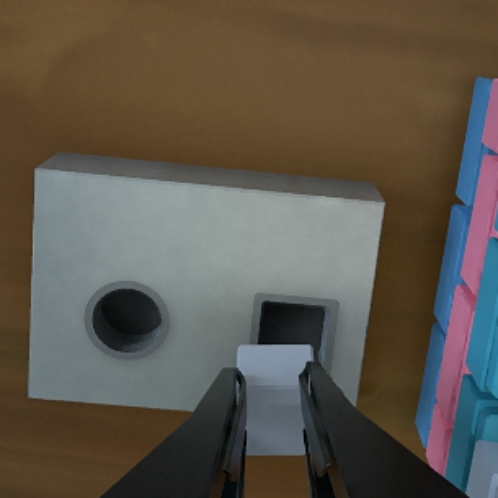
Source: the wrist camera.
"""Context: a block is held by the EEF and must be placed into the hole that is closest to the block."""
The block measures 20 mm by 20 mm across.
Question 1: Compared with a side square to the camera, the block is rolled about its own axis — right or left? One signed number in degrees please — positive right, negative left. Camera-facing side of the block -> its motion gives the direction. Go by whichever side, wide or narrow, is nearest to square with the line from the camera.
2
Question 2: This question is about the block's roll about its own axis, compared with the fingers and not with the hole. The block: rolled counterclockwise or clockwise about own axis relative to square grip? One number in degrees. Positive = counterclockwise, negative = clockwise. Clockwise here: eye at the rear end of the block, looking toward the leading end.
-2
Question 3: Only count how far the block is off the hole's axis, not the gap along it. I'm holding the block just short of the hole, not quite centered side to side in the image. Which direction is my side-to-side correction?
Rightward.
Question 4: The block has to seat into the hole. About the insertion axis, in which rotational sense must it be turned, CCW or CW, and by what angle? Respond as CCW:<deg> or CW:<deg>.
CW:6
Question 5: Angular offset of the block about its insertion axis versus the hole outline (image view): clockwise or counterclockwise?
counterclockwise
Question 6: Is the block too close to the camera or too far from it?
Too close
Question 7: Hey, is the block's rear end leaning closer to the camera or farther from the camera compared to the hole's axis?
farther
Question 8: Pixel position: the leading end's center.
x=274, y=372
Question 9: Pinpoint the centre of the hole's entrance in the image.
x=292, y=335
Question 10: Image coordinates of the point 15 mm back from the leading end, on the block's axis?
x=275, y=414
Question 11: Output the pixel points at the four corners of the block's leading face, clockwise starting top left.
x=237, y=344, x=312, y=344, x=310, y=399, x=238, y=400
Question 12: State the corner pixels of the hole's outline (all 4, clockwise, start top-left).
x=262, y=300, x=331, y=306, x=322, y=370, x=255, y=364
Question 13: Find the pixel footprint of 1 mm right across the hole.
3.2
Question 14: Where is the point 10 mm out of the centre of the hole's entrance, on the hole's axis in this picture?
x=293, y=350
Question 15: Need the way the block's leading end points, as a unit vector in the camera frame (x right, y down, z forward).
[-0.03, -0.46, 0.89]
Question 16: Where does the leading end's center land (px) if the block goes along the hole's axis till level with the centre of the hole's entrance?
x=273, y=328
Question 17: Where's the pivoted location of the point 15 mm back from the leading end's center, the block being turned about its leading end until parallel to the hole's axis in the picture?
x=275, y=401
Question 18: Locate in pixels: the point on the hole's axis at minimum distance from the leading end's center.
x=296, y=380
